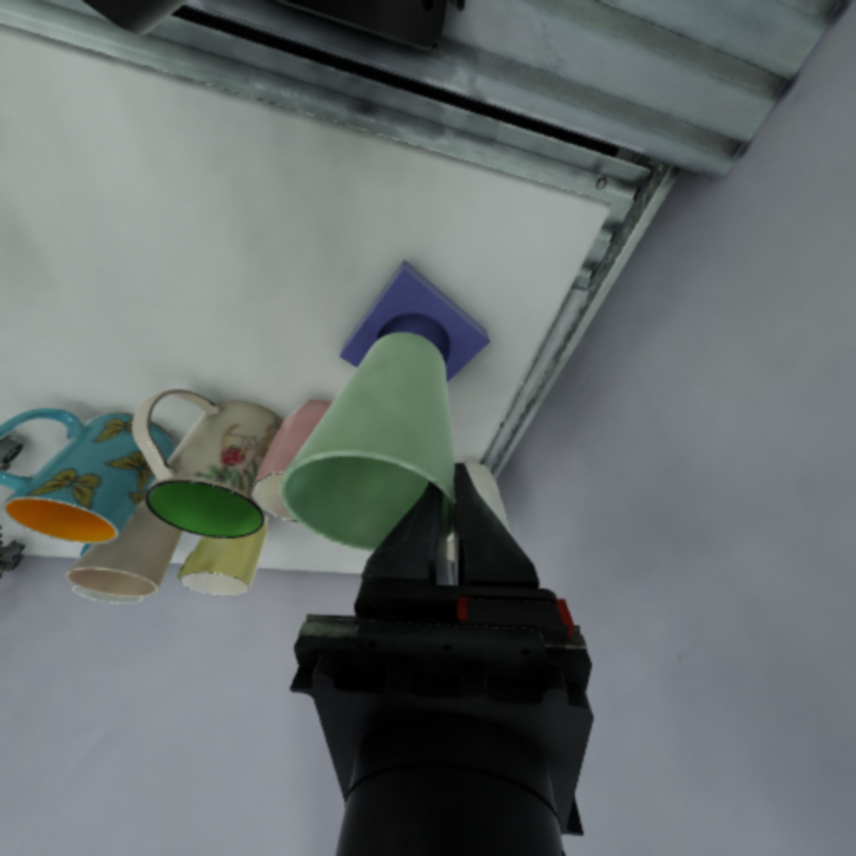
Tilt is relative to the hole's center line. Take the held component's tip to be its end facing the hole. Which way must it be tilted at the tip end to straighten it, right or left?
left

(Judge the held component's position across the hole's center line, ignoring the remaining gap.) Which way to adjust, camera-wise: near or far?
Far.

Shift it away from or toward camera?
Away

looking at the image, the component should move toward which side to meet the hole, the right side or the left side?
the right side

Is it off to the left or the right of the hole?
left
